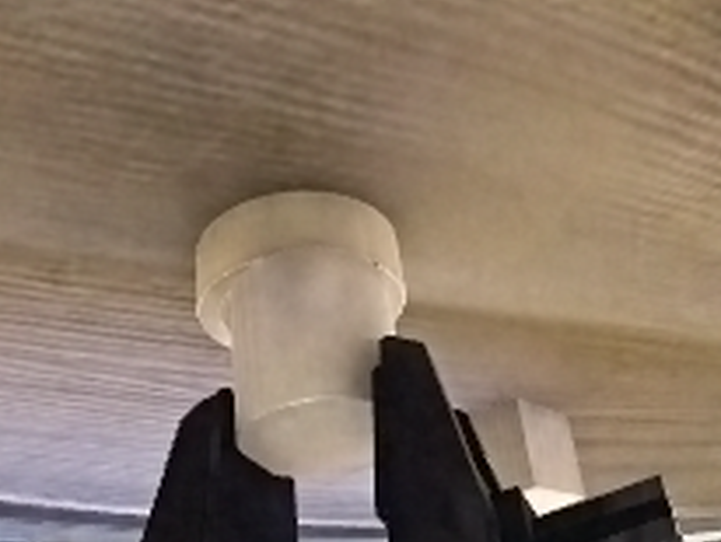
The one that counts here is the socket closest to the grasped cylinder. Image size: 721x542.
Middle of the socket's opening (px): [301, 312]
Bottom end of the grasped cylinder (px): [308, 296]
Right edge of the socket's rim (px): [383, 305]
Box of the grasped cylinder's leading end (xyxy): [230, 245, 386, 340]
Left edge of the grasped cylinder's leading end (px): [230, 303]
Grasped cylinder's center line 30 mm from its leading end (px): [324, 438]
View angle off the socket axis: 60°
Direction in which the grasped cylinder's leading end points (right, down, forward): [-0.11, -0.73, 0.67]
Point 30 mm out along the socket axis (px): [314, 452]
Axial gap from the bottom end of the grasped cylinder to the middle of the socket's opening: 3.2 mm
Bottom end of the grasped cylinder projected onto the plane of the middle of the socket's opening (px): [307, 282]
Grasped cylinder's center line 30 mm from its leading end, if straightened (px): [322, 445]
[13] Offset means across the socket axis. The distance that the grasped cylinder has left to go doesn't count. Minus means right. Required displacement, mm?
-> 1.6 mm
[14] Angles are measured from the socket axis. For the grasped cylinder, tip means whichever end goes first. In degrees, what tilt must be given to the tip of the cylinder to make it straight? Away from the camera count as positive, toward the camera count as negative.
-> -6°
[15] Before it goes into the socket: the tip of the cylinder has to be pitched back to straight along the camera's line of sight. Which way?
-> Toward the lens
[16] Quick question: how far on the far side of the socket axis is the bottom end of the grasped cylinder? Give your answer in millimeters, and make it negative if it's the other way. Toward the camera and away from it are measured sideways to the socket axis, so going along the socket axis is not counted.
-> -11.1
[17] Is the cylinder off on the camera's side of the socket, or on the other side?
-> the camera's side
